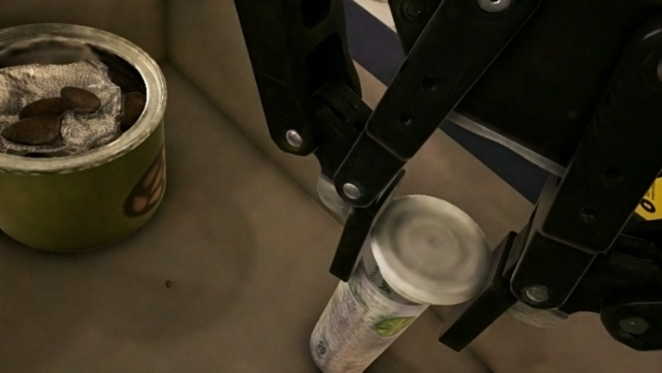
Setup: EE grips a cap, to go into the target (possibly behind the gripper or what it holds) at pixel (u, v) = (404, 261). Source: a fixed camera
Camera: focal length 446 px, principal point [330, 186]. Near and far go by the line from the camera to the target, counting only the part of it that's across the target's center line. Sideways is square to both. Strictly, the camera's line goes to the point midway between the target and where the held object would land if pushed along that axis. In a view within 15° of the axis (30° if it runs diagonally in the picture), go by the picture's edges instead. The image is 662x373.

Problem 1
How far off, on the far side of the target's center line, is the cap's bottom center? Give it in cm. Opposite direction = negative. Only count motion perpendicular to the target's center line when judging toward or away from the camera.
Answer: -0.38
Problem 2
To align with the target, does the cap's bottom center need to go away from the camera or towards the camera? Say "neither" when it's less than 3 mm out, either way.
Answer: away
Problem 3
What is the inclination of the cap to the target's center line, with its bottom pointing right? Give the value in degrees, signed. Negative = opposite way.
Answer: 3.6
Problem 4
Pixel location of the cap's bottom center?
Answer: [420, 262]
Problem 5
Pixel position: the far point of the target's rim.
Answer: [424, 236]
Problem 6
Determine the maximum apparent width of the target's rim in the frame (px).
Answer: 88 px
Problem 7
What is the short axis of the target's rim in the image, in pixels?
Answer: 69 px
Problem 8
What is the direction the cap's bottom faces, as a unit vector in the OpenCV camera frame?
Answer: [-0.18, 0.64, 0.74]
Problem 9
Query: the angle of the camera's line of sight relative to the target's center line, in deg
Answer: 36.7 degrees
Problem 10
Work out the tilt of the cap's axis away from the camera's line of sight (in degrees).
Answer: 37.9 degrees
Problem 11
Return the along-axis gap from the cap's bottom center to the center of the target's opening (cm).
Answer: 1.01 cm
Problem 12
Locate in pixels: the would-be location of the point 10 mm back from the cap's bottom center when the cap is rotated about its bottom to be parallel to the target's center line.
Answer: [434, 245]
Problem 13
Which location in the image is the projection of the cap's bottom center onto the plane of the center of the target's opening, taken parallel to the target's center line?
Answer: [408, 277]
